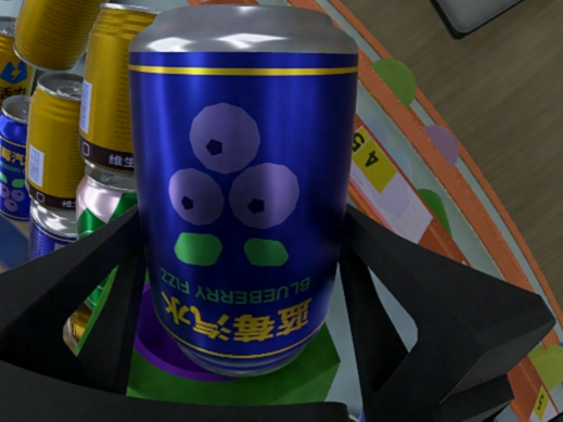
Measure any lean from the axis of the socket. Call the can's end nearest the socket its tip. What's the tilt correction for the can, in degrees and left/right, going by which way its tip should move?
4° left

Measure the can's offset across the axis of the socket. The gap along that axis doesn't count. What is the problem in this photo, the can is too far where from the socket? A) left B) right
B

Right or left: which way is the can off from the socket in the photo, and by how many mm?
Right, 14 mm

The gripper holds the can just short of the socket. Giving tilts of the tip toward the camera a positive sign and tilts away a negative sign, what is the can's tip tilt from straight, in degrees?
-3°

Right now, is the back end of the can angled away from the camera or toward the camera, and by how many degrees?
Toward the camera, 3 degrees

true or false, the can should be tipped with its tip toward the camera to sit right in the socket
true

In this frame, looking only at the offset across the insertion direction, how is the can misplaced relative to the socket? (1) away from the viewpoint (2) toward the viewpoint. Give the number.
2
